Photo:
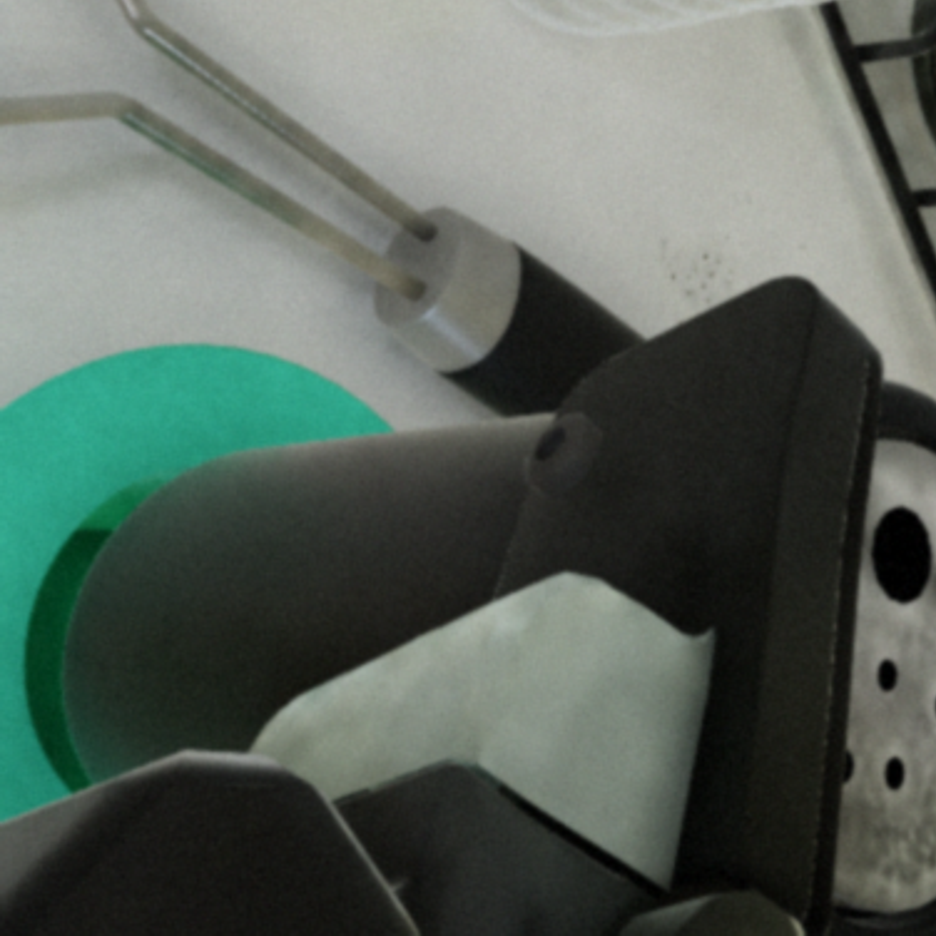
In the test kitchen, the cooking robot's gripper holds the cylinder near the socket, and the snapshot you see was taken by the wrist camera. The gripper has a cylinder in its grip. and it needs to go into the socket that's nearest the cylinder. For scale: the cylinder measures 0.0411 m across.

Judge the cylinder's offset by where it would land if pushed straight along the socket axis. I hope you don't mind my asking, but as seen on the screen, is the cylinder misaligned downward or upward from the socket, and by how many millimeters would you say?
Downward, 1.2 mm
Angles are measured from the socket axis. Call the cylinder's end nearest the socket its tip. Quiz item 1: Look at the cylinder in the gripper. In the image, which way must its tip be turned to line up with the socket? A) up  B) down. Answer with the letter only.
B
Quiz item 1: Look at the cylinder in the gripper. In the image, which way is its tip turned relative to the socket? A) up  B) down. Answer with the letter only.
A
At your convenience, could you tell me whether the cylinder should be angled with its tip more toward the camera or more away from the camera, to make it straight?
Toward
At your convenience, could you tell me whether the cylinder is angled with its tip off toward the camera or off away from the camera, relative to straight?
Away
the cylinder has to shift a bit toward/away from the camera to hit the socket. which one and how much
away, 2.4 mm
